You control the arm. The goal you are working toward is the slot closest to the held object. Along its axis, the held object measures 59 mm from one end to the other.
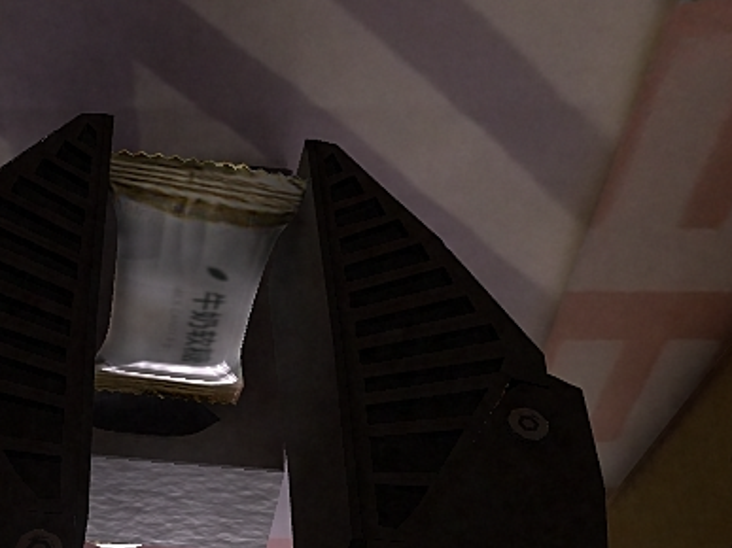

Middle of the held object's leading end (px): (161, 396)
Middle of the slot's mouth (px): (143, 411)
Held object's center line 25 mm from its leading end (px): (178, 308)
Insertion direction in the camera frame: [-0.07, 0.56, 0.82]
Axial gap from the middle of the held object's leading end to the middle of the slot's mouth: 2.1 mm
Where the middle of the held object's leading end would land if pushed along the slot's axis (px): (161, 403)
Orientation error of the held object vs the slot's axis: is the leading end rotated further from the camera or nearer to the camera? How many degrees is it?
1 degree nearer
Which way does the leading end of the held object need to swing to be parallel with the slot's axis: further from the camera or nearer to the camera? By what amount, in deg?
1 degree further
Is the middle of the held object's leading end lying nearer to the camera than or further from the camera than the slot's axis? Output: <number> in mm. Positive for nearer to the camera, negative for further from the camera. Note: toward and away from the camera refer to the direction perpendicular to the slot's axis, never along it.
-1.9
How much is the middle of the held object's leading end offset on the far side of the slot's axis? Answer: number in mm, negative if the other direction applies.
1.9
